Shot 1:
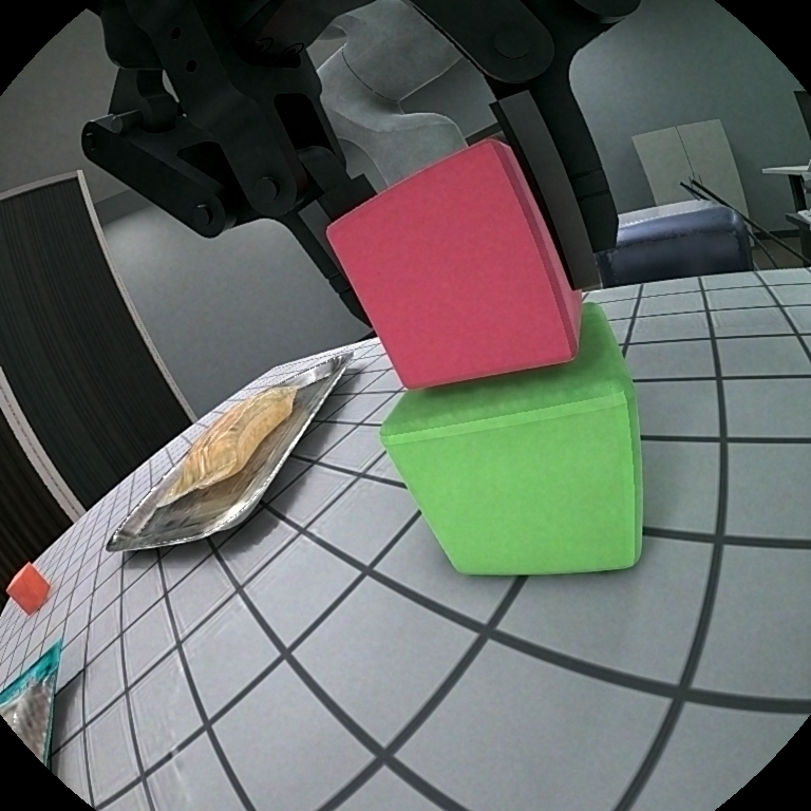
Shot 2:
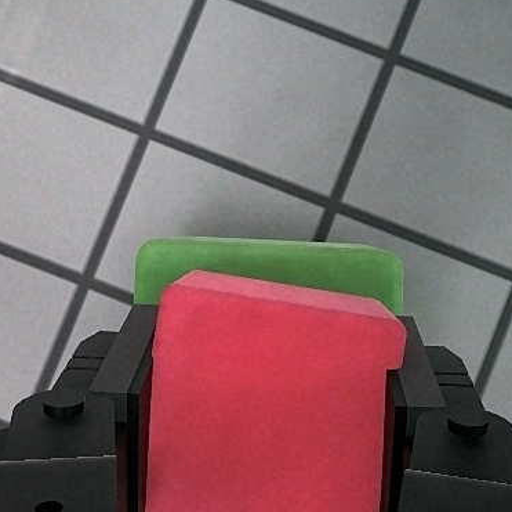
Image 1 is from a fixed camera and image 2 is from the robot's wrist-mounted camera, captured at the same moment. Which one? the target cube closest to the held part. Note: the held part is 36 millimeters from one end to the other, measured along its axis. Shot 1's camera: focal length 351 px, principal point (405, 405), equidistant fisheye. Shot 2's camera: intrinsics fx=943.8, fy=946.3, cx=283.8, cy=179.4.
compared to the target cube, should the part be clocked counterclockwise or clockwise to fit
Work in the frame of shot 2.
counterclockwise
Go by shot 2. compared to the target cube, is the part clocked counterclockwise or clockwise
clockwise
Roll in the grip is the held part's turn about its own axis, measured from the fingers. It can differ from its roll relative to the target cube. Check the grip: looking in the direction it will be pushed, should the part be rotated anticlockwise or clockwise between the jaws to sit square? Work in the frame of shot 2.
It should be rotated anticlockwise between the jaws.
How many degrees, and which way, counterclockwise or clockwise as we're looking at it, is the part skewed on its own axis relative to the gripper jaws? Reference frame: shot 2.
7 degrees clockwise
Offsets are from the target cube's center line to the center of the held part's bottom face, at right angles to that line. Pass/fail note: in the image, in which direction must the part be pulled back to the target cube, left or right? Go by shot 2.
Left
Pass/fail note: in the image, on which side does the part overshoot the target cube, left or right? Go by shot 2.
Right
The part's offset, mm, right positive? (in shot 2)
1.1 mm
